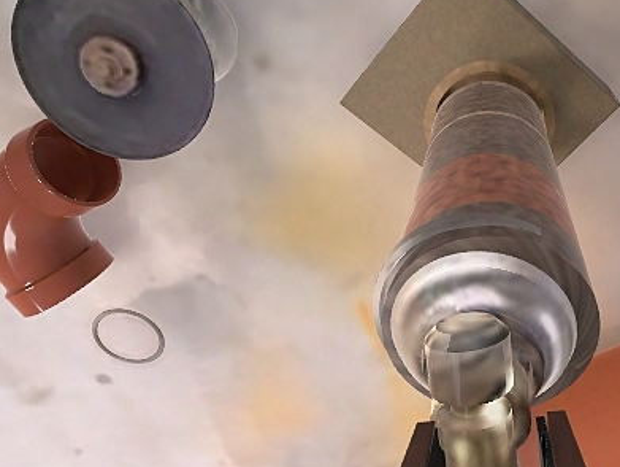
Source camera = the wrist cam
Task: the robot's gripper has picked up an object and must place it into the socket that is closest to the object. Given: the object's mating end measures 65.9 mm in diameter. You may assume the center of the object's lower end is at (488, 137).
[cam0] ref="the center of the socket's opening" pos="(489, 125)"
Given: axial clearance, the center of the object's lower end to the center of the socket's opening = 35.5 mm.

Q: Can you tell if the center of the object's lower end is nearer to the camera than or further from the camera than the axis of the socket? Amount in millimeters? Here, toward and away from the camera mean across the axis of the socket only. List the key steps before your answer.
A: Leading end at (488, 137), socket at (489, 125)
Gap along the axis ≈ 35.5 mm
Pushed straight in, it lands at (488, 116)
Its miss has a component of 9.1 px nearer to the camera
Scale that way ≈ 1.49 px/mm
Offset = 9.1 / 1.49 = 6.1 mm
Final answer: 6.1 mm nearer

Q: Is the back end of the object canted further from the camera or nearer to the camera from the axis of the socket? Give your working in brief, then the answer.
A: If it were straight, the object would be seen about 22° from end-on
It's seen about 20° from end-on
Its back end leans 22 - 20 = 2° nearer to the camera, so its leading end points further from the camera
Final answer: nearer

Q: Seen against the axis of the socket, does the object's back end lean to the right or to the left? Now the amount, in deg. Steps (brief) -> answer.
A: Leading end at (488, 137)
50 mm back along its center line: (489, 171)
If it were straight, that would be at (488, 174)
The difference has a component of 0.3 px to the right
At about 2.03 px/mm, that's 0.3 / 2.03 = 0.1 mm
Its back end leans asin(0.1 / 50) = 0° that way
Final answer: 0°

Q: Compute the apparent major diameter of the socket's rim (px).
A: 110

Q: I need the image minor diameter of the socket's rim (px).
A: 103

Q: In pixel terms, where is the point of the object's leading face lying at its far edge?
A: (489, 189)

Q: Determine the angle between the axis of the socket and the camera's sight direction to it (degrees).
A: 20

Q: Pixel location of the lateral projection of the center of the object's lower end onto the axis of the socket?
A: (489, 146)
